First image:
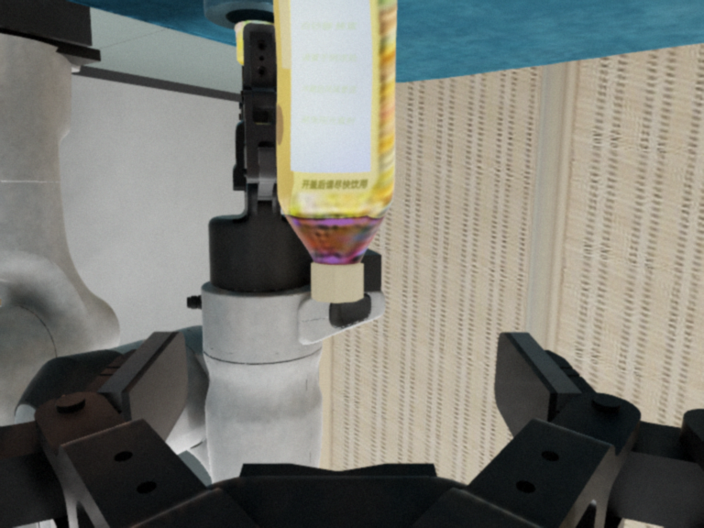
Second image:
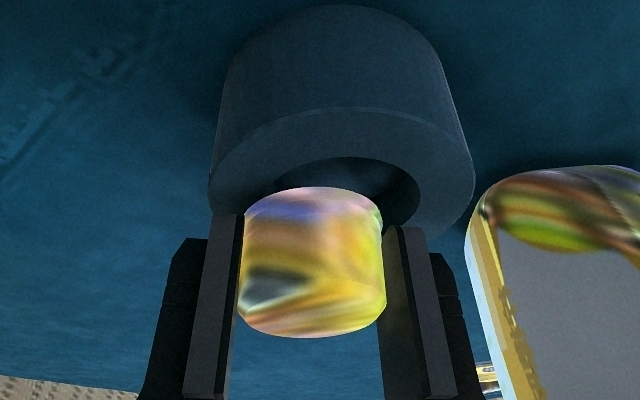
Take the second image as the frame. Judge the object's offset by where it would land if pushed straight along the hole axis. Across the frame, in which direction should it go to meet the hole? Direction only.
right

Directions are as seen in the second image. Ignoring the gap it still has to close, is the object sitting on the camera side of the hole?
No

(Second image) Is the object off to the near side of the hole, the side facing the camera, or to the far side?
far

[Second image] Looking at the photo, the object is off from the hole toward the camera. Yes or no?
No
